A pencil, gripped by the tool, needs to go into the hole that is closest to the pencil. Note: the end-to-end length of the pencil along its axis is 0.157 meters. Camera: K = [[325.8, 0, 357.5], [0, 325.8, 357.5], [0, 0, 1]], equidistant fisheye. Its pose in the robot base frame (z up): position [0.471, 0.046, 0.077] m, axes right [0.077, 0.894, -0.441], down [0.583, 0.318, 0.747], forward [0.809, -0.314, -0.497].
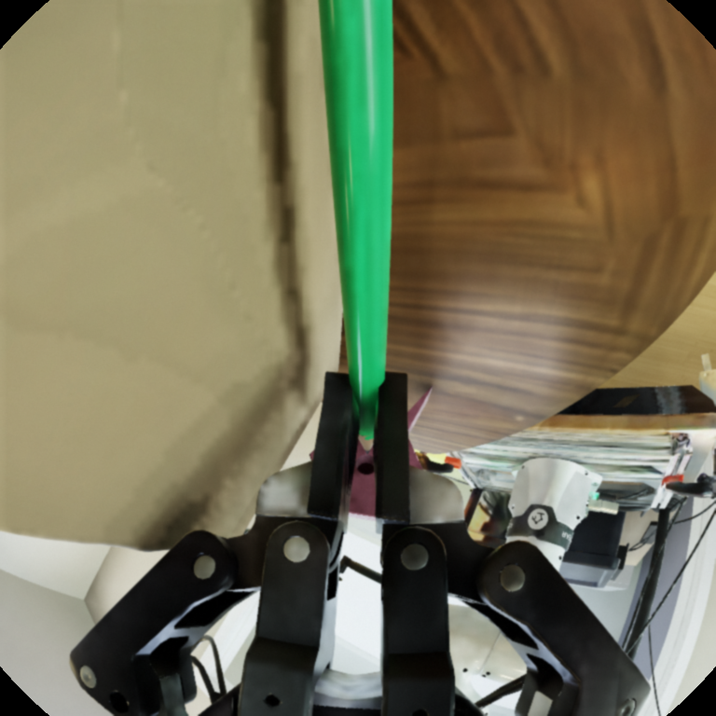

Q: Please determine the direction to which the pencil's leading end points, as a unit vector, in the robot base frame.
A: [1.00, -0.01, 0.07]
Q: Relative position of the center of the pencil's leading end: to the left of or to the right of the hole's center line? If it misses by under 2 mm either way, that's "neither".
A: neither
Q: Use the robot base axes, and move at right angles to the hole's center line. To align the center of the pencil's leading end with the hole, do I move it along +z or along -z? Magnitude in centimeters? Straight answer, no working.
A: +z, 0.18 cm
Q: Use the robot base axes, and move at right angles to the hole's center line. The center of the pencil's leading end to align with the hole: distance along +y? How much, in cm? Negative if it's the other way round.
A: 0.04
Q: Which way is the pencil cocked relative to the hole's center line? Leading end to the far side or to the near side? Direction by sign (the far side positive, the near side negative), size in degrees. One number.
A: -4.6
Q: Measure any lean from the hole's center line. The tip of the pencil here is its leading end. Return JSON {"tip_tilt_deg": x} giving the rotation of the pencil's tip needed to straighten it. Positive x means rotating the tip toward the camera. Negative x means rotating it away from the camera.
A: {"tip_tilt_deg": -4.6}
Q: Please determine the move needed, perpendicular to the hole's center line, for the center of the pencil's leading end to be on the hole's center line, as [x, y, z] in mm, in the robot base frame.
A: [0.0, 0.4, 1.8]
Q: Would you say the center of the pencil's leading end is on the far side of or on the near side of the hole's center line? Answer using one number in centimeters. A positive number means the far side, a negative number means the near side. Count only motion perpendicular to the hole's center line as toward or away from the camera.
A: 0.18
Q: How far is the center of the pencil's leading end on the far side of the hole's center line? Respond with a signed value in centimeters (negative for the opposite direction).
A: 0.18
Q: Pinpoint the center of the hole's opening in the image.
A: (366, 464)
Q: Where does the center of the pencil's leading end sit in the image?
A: (367, 453)
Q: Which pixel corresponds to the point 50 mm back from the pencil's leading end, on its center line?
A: (365, 376)
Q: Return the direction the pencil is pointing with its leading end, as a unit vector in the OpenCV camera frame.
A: [0.03, 0.63, 0.78]
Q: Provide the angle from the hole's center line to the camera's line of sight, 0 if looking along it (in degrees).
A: 15.5°
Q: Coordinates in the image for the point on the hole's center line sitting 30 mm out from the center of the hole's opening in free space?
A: (366, 438)
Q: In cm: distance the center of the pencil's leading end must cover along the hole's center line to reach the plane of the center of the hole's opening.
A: 0.86 cm
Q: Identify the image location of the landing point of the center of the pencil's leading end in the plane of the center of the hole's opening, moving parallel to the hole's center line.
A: (367, 460)
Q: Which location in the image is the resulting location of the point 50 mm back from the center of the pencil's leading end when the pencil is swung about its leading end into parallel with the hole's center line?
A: (368, 390)
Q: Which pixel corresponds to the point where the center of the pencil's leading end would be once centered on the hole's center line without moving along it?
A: (366, 458)
